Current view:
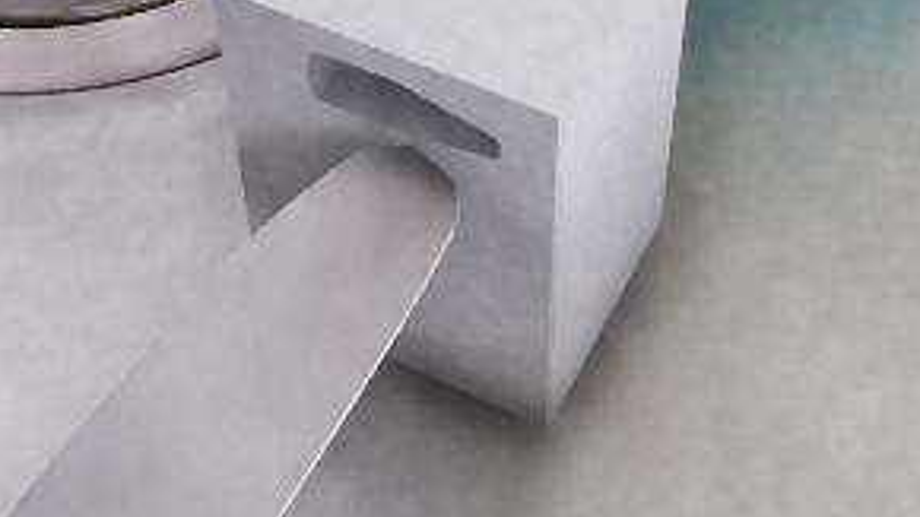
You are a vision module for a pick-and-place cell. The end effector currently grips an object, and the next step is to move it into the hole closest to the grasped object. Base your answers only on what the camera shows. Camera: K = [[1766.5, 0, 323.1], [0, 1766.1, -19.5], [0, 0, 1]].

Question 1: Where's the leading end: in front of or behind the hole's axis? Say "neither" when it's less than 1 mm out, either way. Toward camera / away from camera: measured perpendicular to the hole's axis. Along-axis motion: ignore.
behind

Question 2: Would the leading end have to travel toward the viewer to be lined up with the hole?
yes

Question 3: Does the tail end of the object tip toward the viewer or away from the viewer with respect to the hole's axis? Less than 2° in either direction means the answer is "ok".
ok

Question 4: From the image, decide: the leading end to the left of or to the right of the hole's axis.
right

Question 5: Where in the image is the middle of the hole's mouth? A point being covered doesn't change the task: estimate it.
(401, 109)

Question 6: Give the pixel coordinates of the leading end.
(420, 151)

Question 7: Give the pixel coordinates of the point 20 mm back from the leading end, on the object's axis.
(307, 315)

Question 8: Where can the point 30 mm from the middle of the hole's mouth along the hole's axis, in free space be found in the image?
(223, 364)

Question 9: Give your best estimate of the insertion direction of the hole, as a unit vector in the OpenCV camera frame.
[0.50, -0.64, 0.59]

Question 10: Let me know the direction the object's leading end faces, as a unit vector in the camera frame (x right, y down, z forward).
[0.51, -0.64, 0.58]

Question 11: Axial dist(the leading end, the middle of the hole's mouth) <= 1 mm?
yes

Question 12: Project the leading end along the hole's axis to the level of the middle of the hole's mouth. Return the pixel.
(423, 147)
